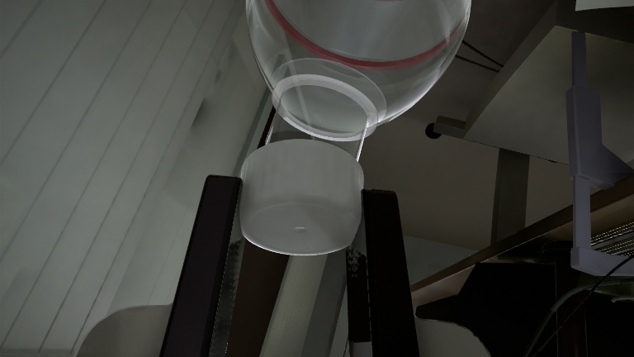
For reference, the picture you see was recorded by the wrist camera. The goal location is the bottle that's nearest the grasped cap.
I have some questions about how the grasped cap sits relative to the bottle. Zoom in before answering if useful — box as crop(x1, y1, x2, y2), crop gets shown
crop(140, 0, 490, 350)
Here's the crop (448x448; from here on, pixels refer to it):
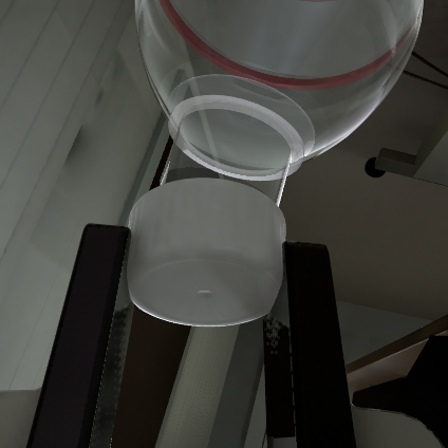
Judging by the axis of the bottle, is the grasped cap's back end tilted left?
no
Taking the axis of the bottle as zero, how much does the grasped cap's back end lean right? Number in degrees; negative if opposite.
+12
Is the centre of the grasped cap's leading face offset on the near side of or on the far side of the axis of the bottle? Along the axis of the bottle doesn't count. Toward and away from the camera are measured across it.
near side
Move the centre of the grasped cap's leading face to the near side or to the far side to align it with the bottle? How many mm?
far side, 7.0 mm
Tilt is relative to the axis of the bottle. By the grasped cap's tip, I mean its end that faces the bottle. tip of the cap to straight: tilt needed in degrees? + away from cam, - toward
-15°
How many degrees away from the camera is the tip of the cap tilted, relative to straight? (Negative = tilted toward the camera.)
15°
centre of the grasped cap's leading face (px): (207, 229)
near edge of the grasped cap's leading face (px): (218, 178)
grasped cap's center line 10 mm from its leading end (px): (205, 278)
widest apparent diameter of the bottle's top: 141 px
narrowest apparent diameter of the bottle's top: 73 px
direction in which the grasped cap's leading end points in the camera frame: [0.02, -0.81, 0.58]
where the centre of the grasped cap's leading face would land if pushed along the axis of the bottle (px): (239, 127)
